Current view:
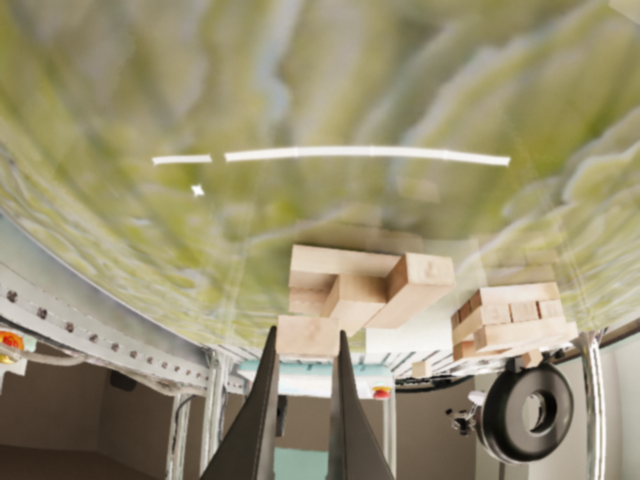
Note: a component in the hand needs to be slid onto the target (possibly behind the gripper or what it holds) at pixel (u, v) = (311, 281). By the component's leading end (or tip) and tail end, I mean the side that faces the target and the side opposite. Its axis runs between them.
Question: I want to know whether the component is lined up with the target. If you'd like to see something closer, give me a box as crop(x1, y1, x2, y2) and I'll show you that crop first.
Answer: crop(220, 220, 370, 370)
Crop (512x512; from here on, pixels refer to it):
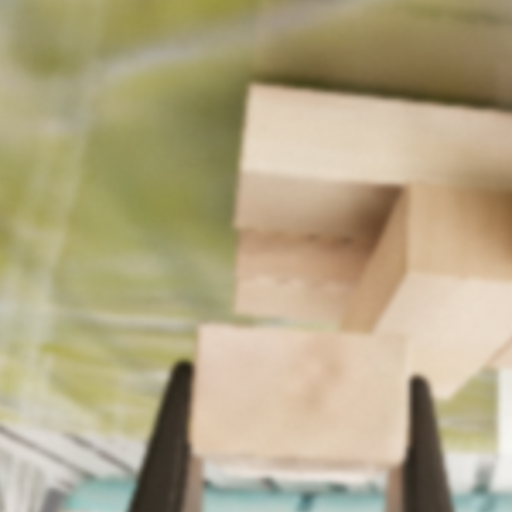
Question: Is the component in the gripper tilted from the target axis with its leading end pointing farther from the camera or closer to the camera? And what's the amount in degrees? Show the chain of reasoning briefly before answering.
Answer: If it were straight, the component would be seen about 76° from end-on
It's seen about 82° from end-on
Its tail end leans 82 - 76 = 6° farther from the camera, so its leading end points closer to the camera
Answer: closer, 6°
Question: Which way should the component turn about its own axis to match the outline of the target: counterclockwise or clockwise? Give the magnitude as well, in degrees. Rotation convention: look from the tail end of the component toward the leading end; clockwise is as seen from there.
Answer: clockwise, 5°
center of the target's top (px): (312, 209)
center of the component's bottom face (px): (301, 373)
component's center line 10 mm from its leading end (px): (297, 440)
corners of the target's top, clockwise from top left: (237, 167), (406, 185), (377, 244), (230, 229)
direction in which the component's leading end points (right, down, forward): [0.05, -0.90, 0.42]
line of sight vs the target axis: 67°
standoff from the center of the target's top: 26.9 mm
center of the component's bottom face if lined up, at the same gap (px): (301, 374)
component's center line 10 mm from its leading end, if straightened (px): (297, 439)
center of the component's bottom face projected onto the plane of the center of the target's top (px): (313, 208)
